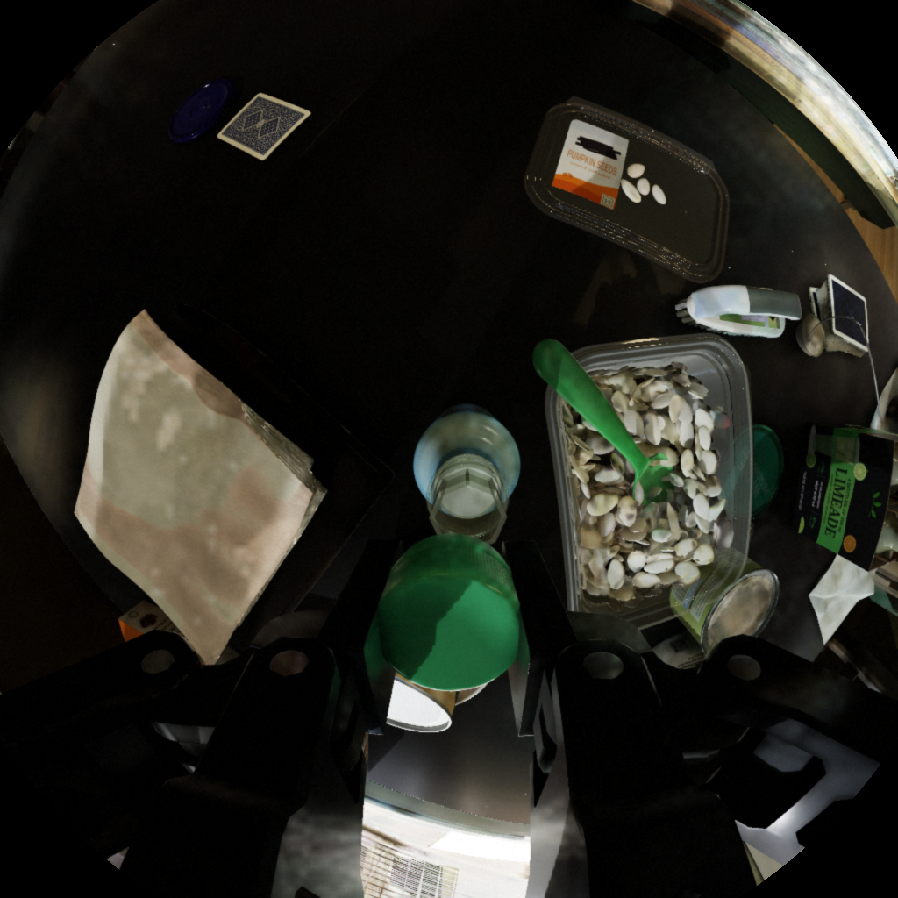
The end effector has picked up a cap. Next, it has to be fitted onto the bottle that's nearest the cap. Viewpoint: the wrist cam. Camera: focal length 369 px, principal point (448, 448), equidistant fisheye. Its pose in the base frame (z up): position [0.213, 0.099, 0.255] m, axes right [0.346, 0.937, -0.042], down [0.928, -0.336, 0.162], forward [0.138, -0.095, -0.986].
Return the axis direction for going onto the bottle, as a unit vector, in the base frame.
[0.00, 0.00, -1.00]
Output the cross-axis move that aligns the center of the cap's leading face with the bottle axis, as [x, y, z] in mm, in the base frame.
[-4.7, 5.4, 0.0]
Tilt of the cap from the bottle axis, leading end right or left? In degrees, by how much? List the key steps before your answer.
Leading end at (451, 589)
10 mm back along its center line: (450, 613)
If it were straight, that would be at (449, 617)
The difference has a component of 0.6 px right
At about 5.53 px/mm, that's 0.6 / 5.53 = 0.1 mm
Its tail end leans asin(0.1 / 10) = 1° that way, so its leading end points left
=> Left, 1°
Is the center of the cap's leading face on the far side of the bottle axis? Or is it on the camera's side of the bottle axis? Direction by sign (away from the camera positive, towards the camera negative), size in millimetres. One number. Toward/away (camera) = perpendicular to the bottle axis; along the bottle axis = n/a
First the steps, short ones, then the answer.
Leading end at (451, 589), bottle at (468, 517)
Gap along the axis ≈ 26.7 mm
Pushed straight on, it lands at (455, 539)
Its miss has a component of 21.8 px away from the camera
Scale that way ≈ 3.42 px/mm
Offset = 21.8 / 3.42 = 6.4 mm
=> 6.4
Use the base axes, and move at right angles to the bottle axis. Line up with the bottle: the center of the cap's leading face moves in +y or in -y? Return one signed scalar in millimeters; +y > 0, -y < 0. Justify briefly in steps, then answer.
Move right ≈ 3.3 mm, along [0.36, 0.93, 0.00]
Move away from the camera ≈ -6.4 mm, along [0.93, -0.36, 0.00]
y: 3.3 × 0.93 + -6.4 × -0.36 = 5.4 mm
=> 5.4
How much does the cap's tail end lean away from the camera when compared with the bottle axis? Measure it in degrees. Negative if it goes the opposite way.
-5
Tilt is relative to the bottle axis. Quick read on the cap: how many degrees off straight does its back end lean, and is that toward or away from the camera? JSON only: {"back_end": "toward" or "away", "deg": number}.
{"back_end": "toward", "deg": 5}
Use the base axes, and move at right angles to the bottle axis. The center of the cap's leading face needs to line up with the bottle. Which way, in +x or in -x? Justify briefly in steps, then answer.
Move right ≈ 3.3 mm, along [0.36, 0.93, 0.00]
Move away from the camera ≈ -6.4 mm, along [0.93, -0.36, 0.00]
x: 3.3 × 0.36 + -6.4 × 0.93 = -4.8 mm
=> -x
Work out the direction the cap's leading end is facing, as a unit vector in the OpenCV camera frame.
[0.03, -0.08, 1.00]
